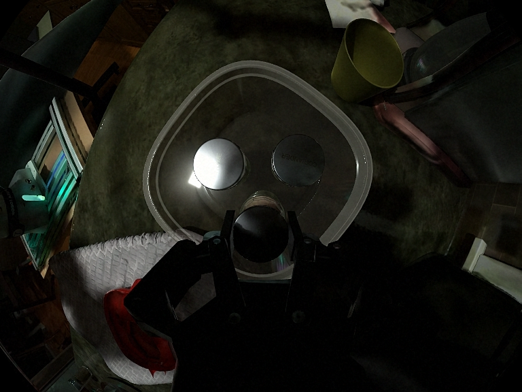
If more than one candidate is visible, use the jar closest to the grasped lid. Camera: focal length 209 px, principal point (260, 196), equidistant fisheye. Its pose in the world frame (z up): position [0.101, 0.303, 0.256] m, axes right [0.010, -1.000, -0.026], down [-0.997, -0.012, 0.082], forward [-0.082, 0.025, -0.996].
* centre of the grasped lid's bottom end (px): (260, 232)
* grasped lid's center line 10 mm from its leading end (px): (260, 234)
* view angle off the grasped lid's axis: 8°
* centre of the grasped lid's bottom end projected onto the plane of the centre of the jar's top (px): (260, 231)
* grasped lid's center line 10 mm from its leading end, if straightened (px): (260, 235)
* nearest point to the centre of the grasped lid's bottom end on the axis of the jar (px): (261, 221)

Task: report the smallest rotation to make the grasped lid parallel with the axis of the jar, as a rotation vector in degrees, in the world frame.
[-1, -7, 0]

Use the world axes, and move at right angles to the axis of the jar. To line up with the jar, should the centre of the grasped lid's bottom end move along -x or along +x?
+x

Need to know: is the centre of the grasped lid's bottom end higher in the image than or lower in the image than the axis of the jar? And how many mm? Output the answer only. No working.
9.0 mm lower

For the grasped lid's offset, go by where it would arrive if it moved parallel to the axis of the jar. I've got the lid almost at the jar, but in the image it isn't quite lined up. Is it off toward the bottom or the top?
bottom

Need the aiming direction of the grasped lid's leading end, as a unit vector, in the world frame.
[-0.12, 0.01, -0.99]

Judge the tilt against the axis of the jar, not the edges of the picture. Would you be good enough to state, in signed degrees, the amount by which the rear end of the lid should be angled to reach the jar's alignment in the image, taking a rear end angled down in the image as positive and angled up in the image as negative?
+7°

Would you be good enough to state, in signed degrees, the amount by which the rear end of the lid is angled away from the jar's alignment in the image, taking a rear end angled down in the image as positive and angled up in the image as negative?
-7°

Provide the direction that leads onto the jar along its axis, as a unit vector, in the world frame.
[0.00, 0.00, -1.00]
